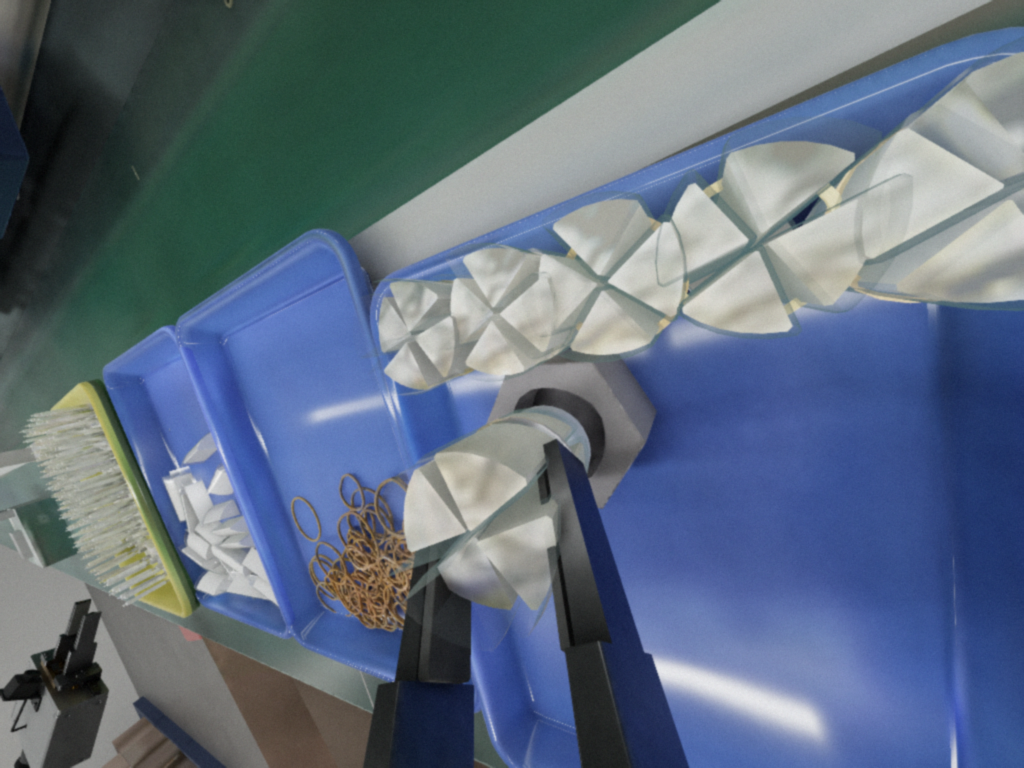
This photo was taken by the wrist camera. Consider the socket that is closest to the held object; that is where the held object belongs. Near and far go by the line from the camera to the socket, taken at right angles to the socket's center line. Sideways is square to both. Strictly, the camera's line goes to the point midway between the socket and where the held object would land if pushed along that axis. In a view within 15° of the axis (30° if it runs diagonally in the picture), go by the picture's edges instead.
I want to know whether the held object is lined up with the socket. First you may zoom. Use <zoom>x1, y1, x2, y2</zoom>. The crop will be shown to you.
<zoom>360, 340, 680, 660</zoom>
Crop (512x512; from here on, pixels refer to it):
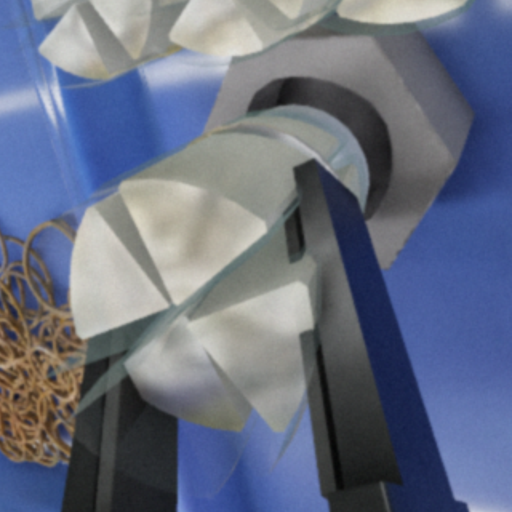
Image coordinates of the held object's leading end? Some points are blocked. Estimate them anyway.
(298, 172)
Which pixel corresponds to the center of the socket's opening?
(312, 154)
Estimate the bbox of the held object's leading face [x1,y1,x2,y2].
[233, 103, 369, 239]
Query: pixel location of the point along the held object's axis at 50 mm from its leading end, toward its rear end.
(227, 256)
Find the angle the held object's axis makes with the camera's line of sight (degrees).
23°
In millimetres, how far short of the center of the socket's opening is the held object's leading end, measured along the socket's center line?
5.0 mm
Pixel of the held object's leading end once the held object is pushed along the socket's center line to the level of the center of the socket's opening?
(305, 165)
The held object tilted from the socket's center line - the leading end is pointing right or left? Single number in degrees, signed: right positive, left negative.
-1
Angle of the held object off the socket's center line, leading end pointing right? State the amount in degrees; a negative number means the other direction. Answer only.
-1
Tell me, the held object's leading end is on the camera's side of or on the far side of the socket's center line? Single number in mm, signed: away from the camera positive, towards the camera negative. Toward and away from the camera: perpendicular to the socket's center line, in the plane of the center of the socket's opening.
3.9
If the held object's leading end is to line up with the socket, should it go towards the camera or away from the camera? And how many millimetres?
towards, 3.9 mm
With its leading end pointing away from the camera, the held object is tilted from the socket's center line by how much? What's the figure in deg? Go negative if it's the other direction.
10
